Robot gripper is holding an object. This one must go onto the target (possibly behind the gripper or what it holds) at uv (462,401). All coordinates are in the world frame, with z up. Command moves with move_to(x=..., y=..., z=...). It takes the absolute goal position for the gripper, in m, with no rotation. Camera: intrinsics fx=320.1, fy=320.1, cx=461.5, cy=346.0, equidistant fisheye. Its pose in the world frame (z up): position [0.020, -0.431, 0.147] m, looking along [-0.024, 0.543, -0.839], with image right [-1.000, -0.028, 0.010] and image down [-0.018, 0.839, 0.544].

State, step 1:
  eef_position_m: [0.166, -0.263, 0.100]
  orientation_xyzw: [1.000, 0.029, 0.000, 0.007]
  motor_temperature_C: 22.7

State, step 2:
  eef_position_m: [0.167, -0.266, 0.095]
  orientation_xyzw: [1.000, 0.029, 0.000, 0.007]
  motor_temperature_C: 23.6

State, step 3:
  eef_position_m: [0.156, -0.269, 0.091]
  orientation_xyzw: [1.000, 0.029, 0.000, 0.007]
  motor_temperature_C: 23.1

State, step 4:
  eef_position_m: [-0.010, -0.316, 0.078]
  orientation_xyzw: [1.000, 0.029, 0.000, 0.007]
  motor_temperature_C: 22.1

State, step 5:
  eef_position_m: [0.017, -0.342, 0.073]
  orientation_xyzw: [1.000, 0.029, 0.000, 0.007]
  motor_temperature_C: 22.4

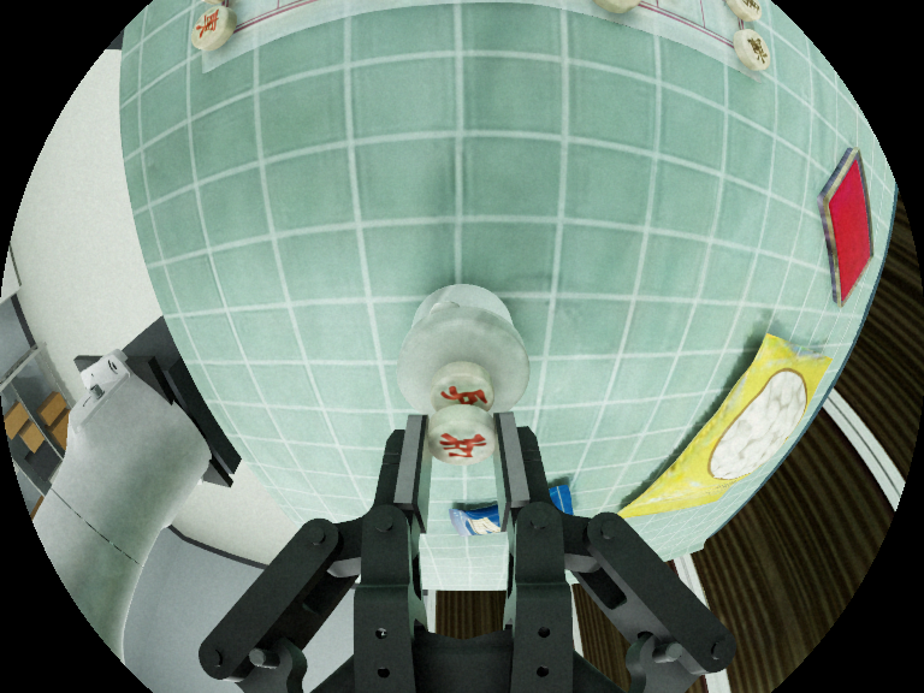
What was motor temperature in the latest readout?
22.4 C
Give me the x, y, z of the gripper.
[0.017, -0.342, 0.073]
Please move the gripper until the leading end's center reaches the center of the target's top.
move_to(x=0.017, y=-0.346, z=0.064)
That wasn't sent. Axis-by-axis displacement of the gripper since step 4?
[0.027, -0.026, -0.005]
